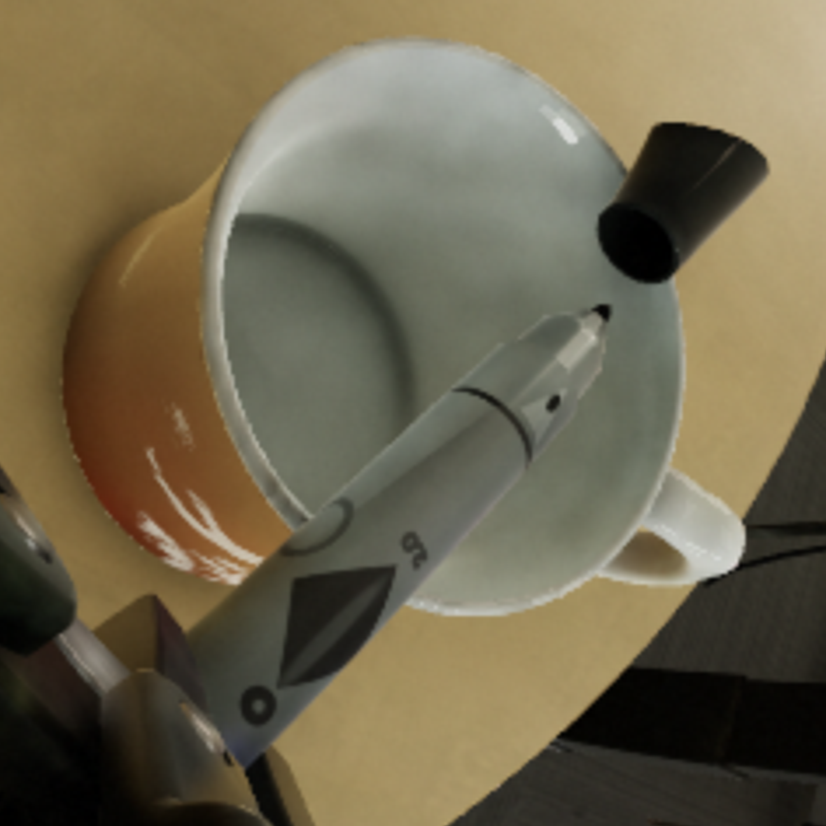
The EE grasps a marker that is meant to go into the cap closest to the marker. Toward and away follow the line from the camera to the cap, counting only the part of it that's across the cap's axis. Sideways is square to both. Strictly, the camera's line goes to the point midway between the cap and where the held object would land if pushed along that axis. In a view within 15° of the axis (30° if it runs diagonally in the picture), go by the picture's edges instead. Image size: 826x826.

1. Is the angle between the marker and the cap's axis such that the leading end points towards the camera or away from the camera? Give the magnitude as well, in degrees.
away, 6°

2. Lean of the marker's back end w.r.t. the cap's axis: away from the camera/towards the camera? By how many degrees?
towards, 6°

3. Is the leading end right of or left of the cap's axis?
right

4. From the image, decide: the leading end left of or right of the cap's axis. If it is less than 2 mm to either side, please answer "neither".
right

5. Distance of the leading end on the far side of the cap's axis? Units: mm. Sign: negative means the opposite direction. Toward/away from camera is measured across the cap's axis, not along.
3.4
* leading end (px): x=610, y=304
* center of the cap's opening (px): x=637, y=244
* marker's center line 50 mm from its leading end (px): x=424, y=493
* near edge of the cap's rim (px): x=658, y=222
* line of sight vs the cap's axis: 44°
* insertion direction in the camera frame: [0.56, -0.51, 0.65]
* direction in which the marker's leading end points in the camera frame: [0.52, -0.46, 0.72]
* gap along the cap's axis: 10.6 mm
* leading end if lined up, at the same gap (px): x=604, y=277
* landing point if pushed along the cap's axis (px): x=643, y=270
